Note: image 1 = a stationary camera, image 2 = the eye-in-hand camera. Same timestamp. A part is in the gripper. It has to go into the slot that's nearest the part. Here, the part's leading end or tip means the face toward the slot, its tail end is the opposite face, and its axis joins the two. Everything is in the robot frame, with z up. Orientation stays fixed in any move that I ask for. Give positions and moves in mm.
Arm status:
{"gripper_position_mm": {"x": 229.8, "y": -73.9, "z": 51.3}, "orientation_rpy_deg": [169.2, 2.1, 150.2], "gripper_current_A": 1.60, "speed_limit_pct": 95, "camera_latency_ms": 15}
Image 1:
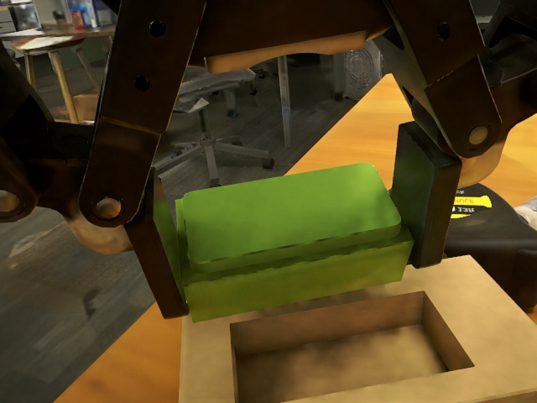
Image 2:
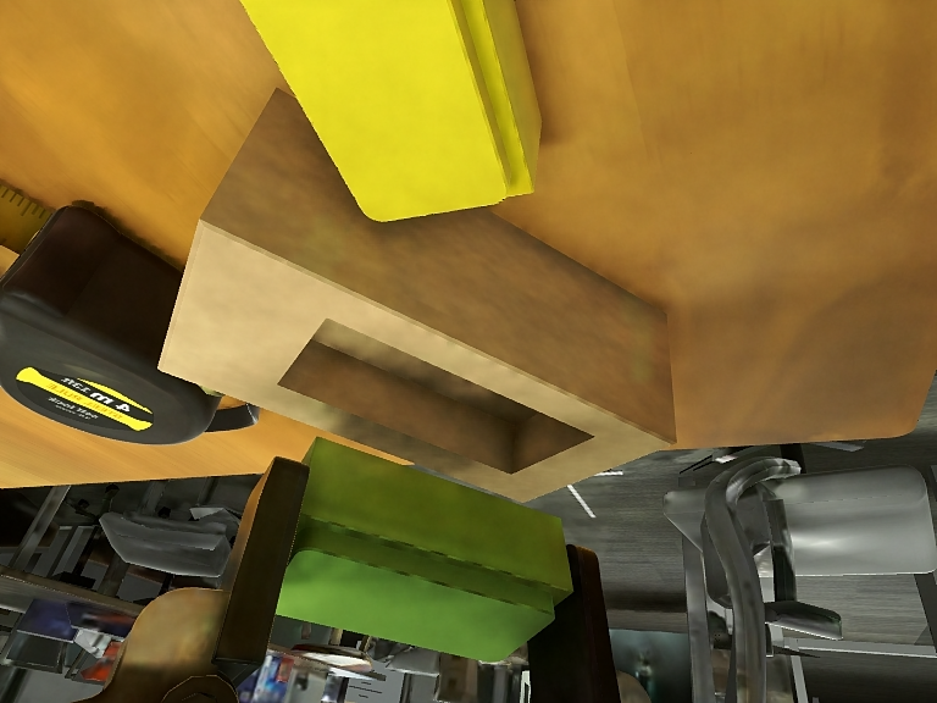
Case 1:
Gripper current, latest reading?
1.60 A
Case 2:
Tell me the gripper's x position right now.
229.8 mm
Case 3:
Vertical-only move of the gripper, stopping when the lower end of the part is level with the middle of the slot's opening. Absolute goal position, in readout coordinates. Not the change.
{"x": 229.8, "y": -73.9, "z": 35.1}
